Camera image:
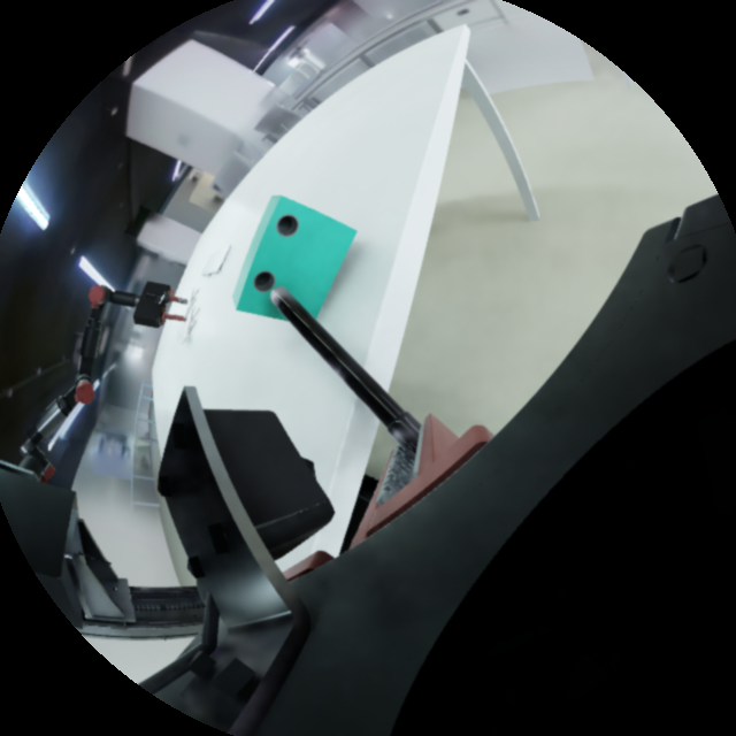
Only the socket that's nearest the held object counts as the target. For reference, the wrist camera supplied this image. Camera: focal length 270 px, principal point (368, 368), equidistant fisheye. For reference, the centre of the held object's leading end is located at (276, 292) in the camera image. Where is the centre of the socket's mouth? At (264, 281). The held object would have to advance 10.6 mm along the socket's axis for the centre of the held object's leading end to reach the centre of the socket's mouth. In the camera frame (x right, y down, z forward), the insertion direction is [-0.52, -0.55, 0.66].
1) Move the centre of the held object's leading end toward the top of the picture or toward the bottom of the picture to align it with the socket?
Up

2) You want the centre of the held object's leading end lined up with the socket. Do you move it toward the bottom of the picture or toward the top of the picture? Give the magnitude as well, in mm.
Up, 5 mm

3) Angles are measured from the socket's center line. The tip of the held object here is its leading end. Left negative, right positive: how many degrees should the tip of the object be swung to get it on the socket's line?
13°

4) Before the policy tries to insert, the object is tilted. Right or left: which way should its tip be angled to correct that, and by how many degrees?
Right, 13 degrees

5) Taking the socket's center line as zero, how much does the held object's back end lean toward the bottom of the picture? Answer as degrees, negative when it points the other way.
20

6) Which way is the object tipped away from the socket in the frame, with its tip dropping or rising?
rising
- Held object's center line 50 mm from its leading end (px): (329, 350)
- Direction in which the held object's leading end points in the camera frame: [-0.67, -0.68, 0.29]
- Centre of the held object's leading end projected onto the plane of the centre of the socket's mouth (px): (272, 287)
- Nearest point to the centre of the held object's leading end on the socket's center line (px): (268, 287)
